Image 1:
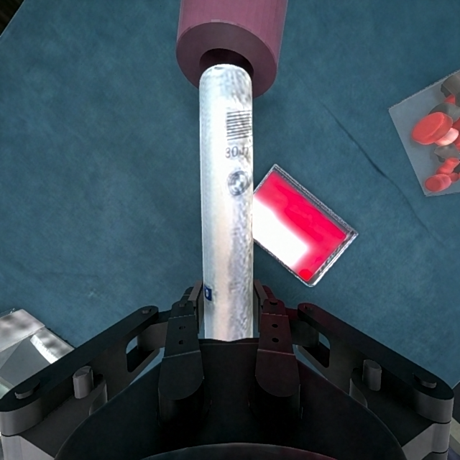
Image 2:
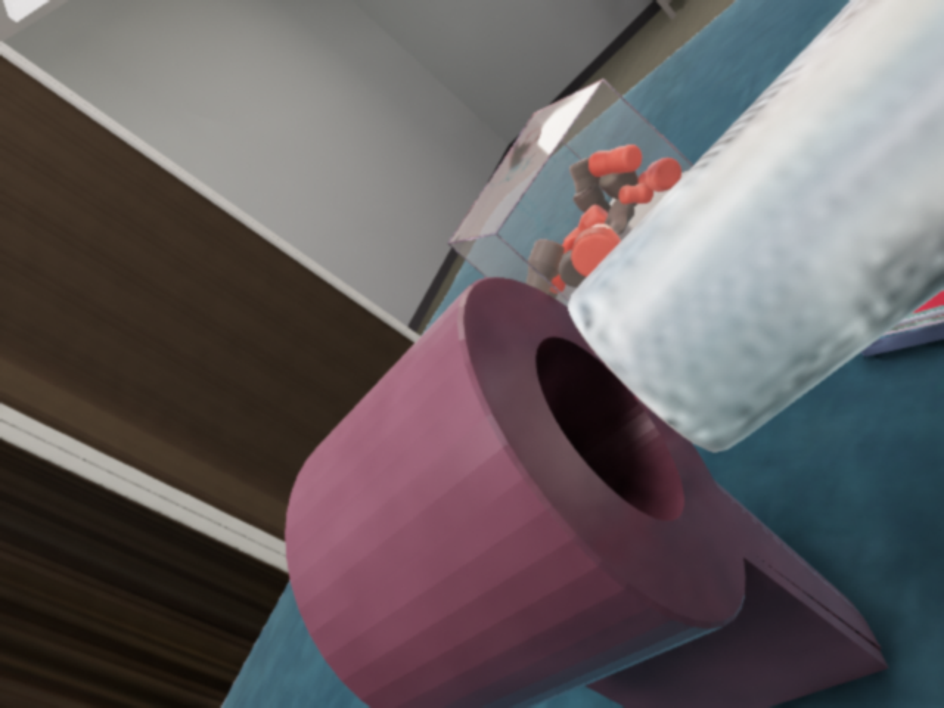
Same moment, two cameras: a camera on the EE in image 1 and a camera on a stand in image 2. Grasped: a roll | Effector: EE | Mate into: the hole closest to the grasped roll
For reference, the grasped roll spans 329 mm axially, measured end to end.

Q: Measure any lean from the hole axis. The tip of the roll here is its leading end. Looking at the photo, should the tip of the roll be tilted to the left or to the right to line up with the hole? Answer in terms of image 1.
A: To the right.
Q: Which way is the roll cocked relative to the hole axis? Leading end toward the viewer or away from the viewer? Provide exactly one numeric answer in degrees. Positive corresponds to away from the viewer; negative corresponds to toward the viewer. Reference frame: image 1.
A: 1
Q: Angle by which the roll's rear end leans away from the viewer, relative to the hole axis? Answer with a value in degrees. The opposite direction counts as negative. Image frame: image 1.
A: -1
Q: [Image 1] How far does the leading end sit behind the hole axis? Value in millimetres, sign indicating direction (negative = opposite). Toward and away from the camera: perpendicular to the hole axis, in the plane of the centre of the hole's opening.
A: -3.8
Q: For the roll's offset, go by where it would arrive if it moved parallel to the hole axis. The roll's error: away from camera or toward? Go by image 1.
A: Toward the camera.
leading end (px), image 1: (225, 82)
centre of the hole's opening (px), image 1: (226, 71)
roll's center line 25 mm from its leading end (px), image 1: (226, 121)
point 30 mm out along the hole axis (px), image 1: (220, 116)
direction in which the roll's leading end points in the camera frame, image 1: [-0.01, -1.00, -0.10]
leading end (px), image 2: (638, 374)
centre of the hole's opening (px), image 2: (611, 419)
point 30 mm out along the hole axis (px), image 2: (763, 308)
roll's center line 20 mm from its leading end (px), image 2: (734, 286)
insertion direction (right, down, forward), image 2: [-0.64, 0.61, 0.46]
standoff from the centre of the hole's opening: 9.4 mm
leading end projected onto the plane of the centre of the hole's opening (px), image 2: (595, 406)
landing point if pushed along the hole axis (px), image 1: (227, 67)
